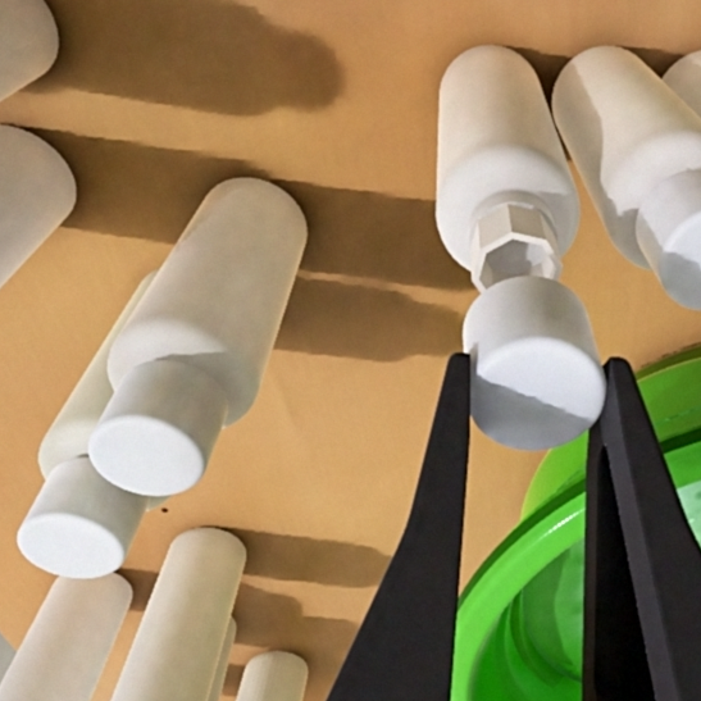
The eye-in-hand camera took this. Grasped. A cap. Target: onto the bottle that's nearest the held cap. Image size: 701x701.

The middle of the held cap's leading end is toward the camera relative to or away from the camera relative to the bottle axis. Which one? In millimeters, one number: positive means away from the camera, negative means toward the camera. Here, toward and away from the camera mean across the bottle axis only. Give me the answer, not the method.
1.7

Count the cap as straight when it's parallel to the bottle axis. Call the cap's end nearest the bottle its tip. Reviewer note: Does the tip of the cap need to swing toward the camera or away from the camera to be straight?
The tip needs to swing 2° toward the camera.

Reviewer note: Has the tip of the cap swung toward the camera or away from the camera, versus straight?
The tip has swung 2° away from the camera.

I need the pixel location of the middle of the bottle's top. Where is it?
(518, 274)

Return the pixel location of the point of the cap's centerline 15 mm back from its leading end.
(533, 374)

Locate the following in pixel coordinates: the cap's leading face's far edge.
(534, 381)

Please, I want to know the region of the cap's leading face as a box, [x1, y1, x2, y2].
[463, 274, 589, 381]

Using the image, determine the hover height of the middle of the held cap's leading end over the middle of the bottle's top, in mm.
19.8 mm

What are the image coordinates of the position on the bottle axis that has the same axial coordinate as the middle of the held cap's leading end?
(525, 324)

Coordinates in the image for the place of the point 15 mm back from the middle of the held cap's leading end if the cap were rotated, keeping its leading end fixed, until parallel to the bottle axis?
(533, 376)
